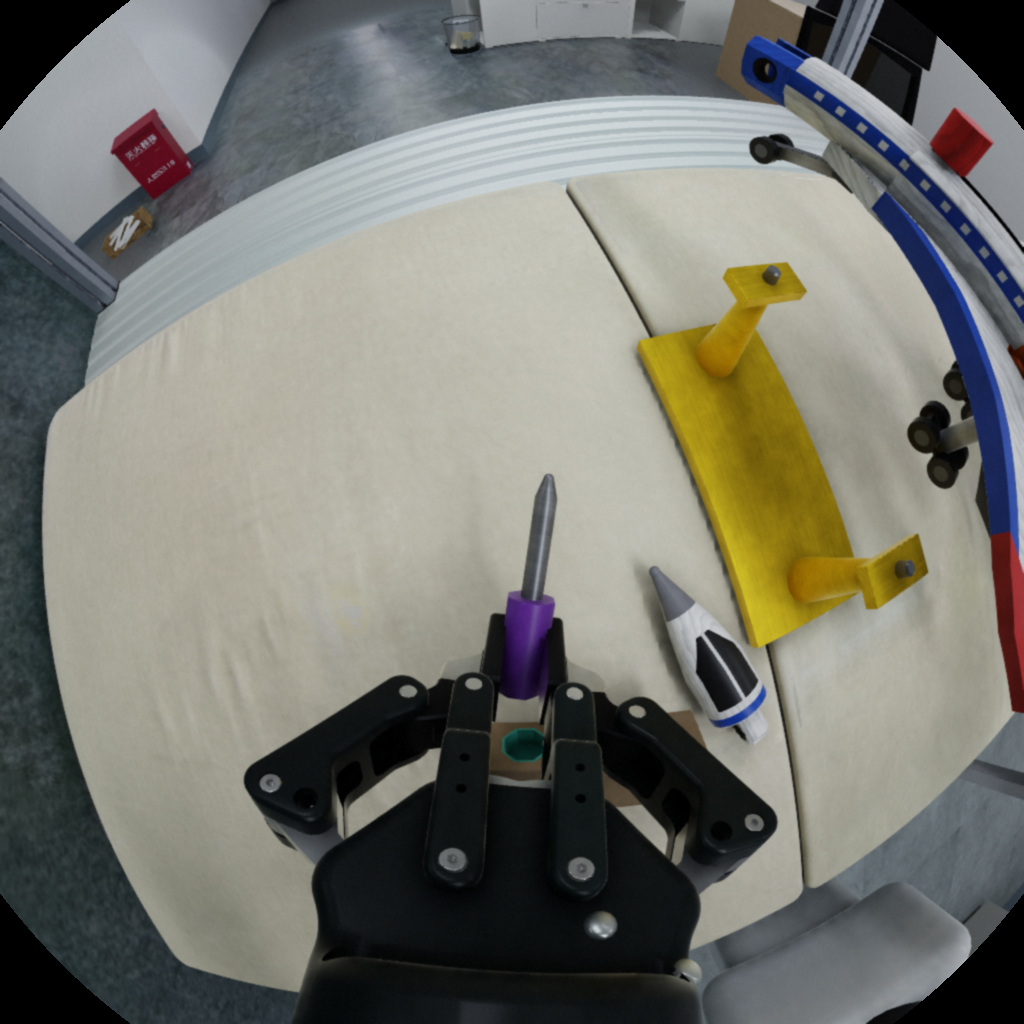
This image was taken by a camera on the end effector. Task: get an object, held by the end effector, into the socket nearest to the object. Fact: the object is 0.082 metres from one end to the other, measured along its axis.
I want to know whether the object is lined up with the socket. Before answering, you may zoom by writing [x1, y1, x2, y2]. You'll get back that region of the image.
[370, 500, 690, 820]
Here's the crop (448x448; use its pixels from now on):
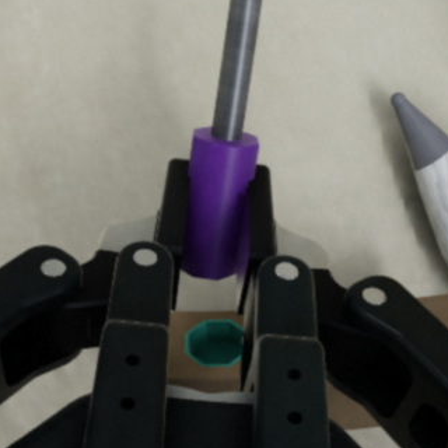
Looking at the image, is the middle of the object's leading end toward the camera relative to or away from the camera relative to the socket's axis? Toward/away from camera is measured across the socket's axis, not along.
Toward
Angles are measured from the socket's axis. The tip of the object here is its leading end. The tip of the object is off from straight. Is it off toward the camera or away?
toward
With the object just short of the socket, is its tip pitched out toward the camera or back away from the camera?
Out toward the camera
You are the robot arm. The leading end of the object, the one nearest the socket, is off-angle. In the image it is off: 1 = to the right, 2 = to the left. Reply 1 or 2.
2
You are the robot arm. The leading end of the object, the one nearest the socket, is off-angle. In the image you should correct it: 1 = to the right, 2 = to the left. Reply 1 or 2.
1
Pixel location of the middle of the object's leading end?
[206, 264]
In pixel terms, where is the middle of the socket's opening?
[217, 342]
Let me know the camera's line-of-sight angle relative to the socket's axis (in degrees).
41°
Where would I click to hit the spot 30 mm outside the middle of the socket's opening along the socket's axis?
[213, 275]
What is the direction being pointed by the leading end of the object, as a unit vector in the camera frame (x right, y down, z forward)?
[-0.13, 0.99, 0.09]
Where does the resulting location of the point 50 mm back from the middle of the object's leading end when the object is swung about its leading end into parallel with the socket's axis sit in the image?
[196, 105]
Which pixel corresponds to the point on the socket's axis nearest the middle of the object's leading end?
[212, 258]
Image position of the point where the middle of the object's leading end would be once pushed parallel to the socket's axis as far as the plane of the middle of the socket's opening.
[210, 348]
